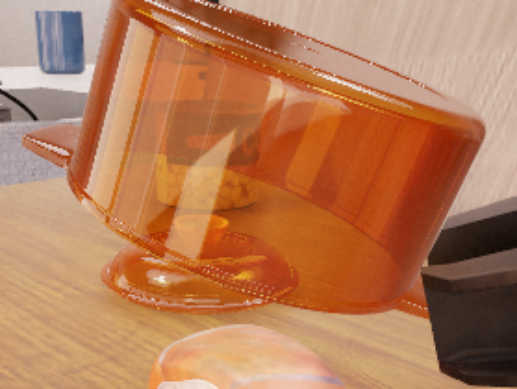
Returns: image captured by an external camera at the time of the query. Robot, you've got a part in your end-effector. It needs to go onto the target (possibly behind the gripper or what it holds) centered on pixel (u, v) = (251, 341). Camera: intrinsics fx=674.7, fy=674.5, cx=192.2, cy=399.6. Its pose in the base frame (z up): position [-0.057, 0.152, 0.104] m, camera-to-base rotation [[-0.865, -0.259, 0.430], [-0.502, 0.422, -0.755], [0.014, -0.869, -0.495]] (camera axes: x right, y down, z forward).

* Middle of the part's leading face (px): (244, 220)
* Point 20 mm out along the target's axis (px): (255, 264)
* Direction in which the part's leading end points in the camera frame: [-0.30, 0.79, 0.54]
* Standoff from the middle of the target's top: 29.0 mm
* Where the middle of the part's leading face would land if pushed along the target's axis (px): (238, 332)
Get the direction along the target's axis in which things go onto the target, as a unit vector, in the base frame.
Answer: [0.00, 0.00, -1.00]
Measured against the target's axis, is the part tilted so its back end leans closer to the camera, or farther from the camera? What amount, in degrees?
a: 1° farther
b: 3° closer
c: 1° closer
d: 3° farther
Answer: b
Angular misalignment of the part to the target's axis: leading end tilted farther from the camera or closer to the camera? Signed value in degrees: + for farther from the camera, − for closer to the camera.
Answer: 3
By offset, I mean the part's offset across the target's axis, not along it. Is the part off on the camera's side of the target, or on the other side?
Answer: the other side
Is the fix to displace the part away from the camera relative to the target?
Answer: No
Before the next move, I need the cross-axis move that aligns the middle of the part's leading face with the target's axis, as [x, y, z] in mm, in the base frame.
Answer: [-5.2, 3.3, 0.0]
